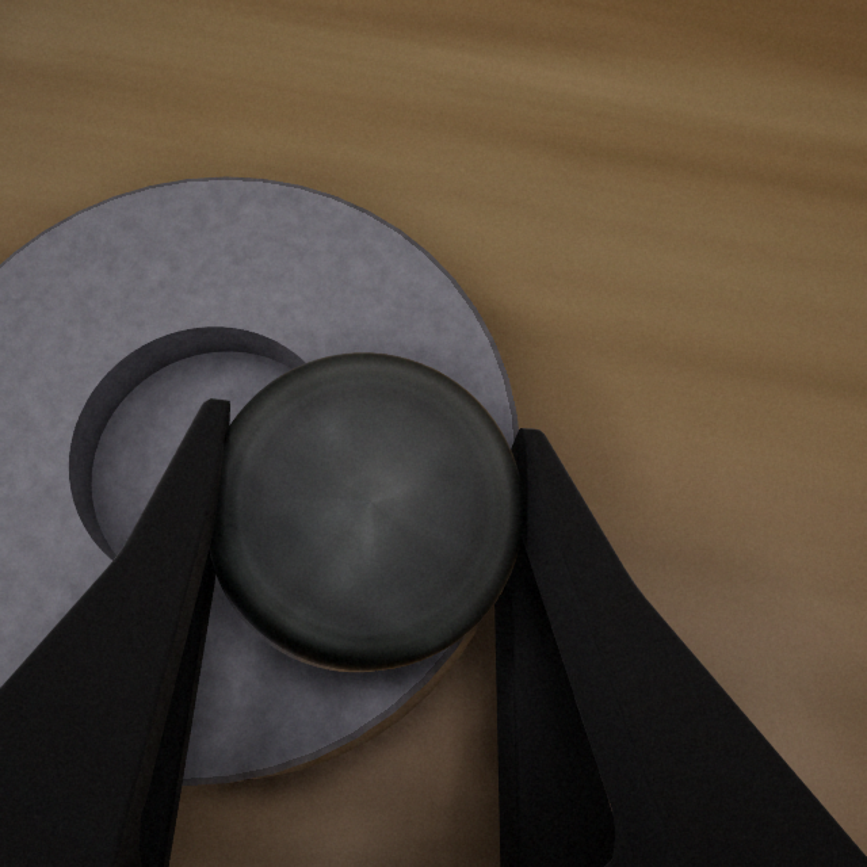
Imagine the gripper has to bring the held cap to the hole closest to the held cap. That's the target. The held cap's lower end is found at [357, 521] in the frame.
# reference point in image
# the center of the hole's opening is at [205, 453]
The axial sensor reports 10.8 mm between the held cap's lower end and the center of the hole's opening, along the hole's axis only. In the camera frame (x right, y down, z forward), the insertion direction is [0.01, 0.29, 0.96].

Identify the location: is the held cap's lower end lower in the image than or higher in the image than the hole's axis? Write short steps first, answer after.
Bottom at [357, 521], hole at [205, 453]
Gap along the axis ≈ 10.8 mm
Pushed straight in, it lands at [363, 536]
Its miss has a component of 83.6 px down in the image
Scale that way ≈ 6.32 px/mm
Offset = 83.6 / 6.32 = 13.2 mm
So: Lower
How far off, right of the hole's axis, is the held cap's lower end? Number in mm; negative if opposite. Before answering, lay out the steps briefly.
Bottom at [357, 521], hole at [205, 453]
Gap along the axis ≈ 10.8 mm
Pushed straight in, it lands at [363, 536]
Its miss has a component of 161.6 px right
Scale that way ≈ 6.48 px/mm
Offset = 161.6 / 6.48 = 24.9 mm
So: 24.9
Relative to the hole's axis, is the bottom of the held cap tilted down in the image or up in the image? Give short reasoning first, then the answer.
Bottom at [357, 521]
10 mm back along its center line: [364, 511]
If it were straight, that would be at [351, 505]
The difference has a component of 5.6 px down in the image
At about 7.36 px/mm, that's 5.6 / 7.36 = 0.8 mm
Its tail end leans asin(0.8 / 10) = 5° that way, so its bottom points up in the image
So: Up
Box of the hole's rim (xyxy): [68, 327, 341, 589]
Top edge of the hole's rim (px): [214, 326]
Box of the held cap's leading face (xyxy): [208, 380, 501, 671]
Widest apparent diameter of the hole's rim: 278 px
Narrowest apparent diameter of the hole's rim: 256 px
